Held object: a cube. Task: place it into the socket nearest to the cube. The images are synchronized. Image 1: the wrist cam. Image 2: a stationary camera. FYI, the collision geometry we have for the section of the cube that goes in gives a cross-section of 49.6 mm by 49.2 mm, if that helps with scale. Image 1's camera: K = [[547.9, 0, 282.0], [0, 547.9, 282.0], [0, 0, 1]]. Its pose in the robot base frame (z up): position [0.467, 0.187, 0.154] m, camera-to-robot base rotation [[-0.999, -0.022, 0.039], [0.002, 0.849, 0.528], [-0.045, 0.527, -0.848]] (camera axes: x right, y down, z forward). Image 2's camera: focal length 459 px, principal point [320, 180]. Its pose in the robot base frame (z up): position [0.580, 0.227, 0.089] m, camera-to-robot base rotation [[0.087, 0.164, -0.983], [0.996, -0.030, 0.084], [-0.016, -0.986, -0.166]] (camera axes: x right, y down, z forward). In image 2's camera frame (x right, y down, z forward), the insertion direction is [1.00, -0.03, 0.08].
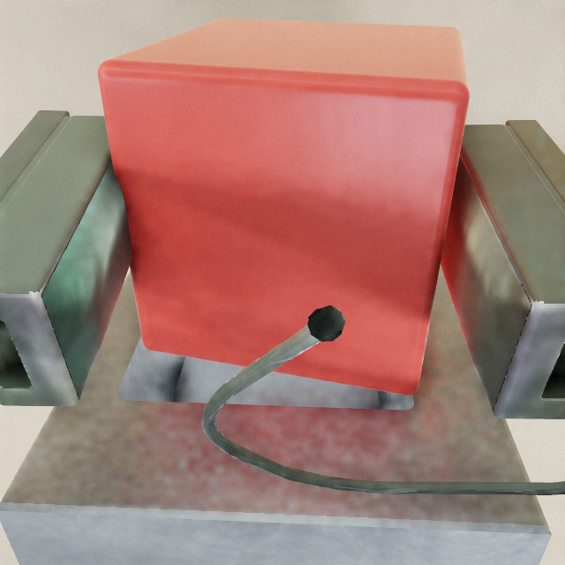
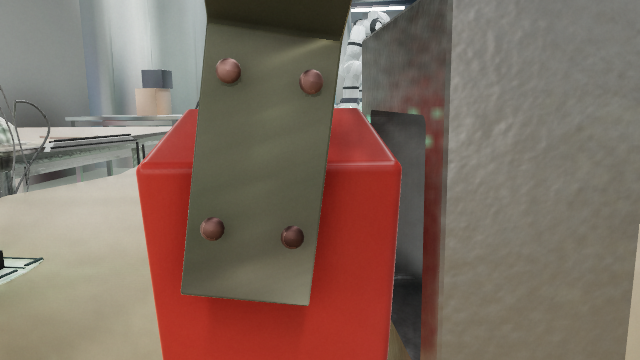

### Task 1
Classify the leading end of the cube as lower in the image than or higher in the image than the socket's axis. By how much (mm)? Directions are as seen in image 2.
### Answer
0.7 mm lower
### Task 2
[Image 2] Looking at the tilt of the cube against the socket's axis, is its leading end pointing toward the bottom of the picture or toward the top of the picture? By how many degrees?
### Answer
0.3° down
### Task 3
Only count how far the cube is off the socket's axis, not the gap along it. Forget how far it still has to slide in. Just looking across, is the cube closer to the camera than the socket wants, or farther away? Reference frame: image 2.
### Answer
farther away
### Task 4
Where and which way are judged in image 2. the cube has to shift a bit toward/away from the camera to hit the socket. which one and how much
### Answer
toward, 6.4 mm
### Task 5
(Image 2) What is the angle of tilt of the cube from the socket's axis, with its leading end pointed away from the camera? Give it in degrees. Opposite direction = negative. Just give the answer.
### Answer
-0.1
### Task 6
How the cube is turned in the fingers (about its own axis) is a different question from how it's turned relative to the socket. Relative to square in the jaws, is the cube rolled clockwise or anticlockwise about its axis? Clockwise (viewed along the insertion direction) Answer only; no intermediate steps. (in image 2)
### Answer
clockwise
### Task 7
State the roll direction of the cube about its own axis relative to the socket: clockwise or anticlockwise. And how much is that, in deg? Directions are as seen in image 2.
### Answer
11.5° clockwise
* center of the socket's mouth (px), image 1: [272, 316]
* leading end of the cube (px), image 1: [301, 299]
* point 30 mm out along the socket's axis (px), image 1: [270, 180]
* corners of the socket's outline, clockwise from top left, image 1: [177, 254], [383, 258], [415, 410], [113, 400]
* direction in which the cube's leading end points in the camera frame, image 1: [0.00, 0.85, 0.53]
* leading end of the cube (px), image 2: [373, 221]
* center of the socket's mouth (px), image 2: [390, 218]
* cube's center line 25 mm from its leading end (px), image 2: [276, 224]
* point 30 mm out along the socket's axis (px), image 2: [267, 222]
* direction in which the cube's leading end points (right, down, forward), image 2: [1.00, -0.02, 0.08]
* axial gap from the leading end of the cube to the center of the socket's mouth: 2.9 mm
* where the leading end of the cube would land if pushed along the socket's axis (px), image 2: [384, 221]
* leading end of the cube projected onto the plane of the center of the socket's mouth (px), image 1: [301, 311]
